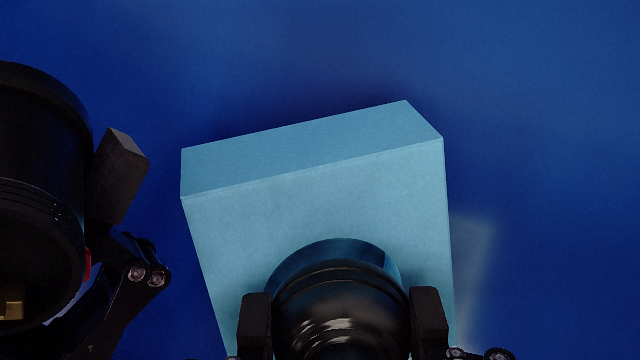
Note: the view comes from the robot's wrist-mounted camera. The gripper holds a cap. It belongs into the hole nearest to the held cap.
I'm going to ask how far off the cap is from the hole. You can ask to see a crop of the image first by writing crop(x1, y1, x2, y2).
crop(180, 70, 470, 360)
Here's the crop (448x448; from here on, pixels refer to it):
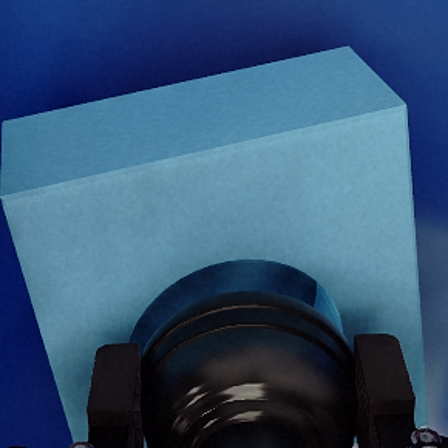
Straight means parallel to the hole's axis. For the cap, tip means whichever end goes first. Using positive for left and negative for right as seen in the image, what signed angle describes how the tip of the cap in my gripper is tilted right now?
-10°
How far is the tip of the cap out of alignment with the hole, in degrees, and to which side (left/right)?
10 degrees, right
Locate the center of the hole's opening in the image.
(236, 354)
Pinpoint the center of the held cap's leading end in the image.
(246, 380)
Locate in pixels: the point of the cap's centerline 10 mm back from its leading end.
(249, 416)
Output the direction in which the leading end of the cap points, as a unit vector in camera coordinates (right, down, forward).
[-0.02, -0.45, 0.89]
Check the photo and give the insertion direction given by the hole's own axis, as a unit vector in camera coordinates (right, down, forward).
[-0.19, -0.43, 0.88]
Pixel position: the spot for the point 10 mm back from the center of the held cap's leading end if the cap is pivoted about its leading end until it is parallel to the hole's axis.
(258, 415)
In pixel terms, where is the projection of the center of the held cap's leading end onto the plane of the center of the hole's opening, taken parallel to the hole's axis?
(238, 355)
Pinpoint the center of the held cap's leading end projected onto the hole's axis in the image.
(245, 379)
